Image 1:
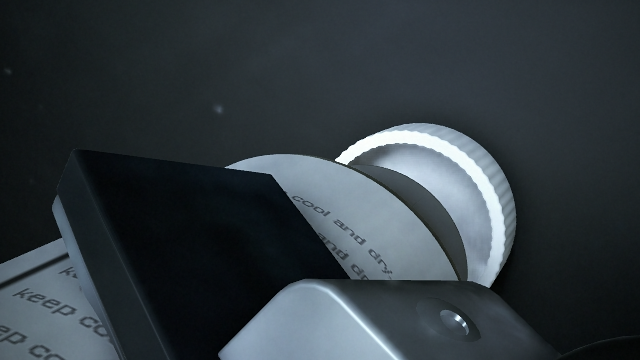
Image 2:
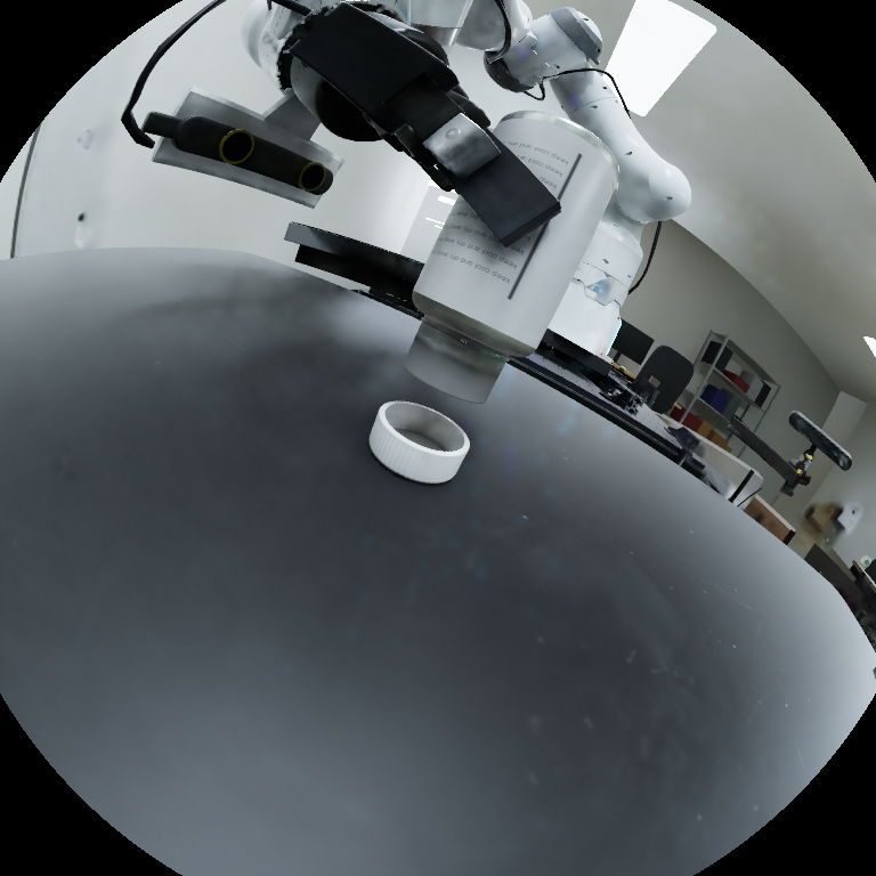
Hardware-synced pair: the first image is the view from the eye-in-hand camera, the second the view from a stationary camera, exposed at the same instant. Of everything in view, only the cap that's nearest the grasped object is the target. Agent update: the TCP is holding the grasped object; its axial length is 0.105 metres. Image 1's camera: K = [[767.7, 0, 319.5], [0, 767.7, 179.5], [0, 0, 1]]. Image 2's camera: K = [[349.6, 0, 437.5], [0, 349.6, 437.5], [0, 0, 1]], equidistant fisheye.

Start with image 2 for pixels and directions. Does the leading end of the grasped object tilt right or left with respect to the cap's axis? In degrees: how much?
1° left
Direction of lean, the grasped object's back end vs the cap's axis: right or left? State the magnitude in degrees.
1° right
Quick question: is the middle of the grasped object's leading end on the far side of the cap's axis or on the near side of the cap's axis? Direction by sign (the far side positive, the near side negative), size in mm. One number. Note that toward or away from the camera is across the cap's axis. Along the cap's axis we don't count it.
+0.7
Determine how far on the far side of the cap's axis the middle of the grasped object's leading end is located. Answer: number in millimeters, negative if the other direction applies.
+0.7
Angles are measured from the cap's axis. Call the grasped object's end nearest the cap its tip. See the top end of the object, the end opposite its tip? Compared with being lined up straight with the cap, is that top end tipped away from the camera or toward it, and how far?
Away from the camera, 4 degrees.
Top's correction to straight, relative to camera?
4° toward the camera.
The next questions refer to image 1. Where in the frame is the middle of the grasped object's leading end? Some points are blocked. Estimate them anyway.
(369, 261)
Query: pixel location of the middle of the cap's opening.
(404, 229)
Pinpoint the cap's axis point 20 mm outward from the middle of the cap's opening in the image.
(370, 256)
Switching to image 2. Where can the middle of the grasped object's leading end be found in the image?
(445, 381)
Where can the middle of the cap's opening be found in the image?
(425, 425)
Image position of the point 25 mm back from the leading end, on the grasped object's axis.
(473, 322)
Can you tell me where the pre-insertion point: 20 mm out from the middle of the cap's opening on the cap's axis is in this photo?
(444, 382)
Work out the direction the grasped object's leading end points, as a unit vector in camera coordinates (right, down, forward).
[-0.41, 0.83, 0.37]
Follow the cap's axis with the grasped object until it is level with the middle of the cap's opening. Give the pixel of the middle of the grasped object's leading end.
(425, 425)
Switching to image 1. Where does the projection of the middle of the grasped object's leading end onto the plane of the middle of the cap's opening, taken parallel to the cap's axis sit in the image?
(404, 232)
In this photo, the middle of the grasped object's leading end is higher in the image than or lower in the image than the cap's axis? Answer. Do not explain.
Lower
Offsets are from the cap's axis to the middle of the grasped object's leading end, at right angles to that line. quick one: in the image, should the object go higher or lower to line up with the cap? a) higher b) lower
a
